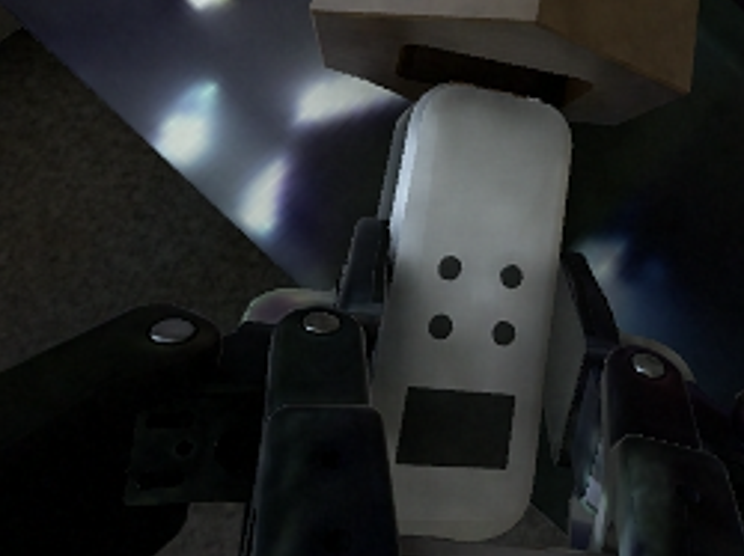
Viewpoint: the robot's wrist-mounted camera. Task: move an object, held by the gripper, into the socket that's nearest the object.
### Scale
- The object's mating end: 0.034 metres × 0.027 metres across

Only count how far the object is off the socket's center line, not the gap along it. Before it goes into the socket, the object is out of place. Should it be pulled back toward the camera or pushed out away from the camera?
Pulled back
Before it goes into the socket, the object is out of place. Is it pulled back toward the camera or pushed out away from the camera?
Pushed out
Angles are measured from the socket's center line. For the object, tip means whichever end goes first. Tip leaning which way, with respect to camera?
Away from the camera.
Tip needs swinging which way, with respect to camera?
Toward the camera.
